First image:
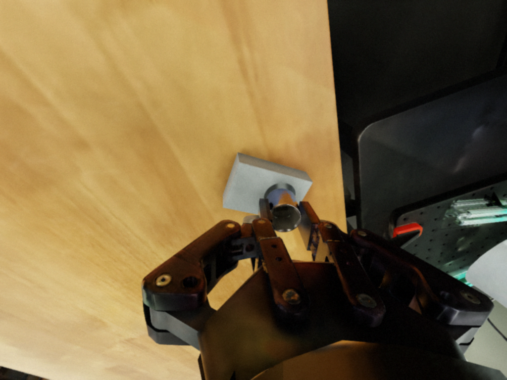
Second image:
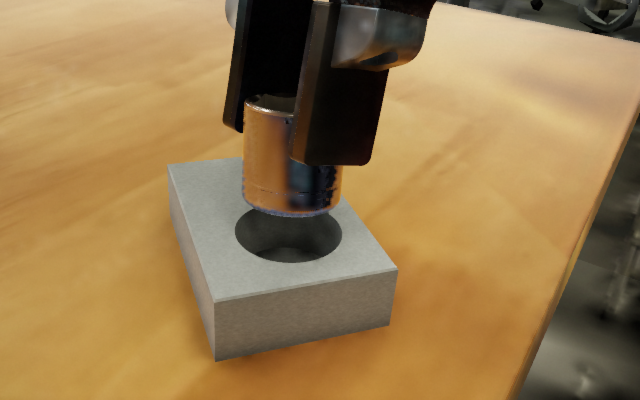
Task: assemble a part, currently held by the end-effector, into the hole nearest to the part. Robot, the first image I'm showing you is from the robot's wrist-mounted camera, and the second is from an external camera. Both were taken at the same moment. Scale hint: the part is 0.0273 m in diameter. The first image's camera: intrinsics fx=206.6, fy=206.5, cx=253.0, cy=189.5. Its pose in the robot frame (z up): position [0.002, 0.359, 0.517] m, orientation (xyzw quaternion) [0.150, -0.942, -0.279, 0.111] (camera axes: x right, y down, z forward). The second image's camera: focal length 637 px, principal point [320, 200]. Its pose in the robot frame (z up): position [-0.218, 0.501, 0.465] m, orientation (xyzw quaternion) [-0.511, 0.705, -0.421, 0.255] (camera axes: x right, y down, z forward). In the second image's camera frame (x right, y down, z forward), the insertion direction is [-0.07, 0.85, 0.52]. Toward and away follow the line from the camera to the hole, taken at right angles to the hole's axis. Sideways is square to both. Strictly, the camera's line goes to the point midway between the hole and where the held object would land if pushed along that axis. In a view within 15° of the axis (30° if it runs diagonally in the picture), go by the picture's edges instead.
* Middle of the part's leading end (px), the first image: [280, 200]
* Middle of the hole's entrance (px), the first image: [279, 196]
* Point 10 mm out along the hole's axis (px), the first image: [282, 203]
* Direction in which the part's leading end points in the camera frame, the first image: [0.01, -0.46, 0.89]
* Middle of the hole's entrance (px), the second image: [288, 230]
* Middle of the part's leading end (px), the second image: [290, 201]
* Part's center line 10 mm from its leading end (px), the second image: [292, 166]
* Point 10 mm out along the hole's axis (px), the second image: [290, 200]
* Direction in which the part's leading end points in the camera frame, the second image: [-0.07, 0.94, 0.35]
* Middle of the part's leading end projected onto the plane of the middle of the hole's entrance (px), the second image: [289, 226]
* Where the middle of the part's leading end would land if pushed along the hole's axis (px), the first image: [278, 195]
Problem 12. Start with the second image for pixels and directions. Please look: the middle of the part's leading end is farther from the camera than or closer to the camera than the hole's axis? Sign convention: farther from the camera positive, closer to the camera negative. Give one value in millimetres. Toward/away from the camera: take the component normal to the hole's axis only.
1.9
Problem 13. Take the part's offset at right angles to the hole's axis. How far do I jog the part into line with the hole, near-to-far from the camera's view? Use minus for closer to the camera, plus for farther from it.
-1.9 mm
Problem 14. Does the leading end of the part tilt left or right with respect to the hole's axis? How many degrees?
0.3° left
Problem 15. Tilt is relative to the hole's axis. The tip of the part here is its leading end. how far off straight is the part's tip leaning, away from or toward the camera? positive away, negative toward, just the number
-10.7°
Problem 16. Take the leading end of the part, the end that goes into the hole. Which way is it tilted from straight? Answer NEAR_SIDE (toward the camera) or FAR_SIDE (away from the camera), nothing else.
NEAR_SIDE
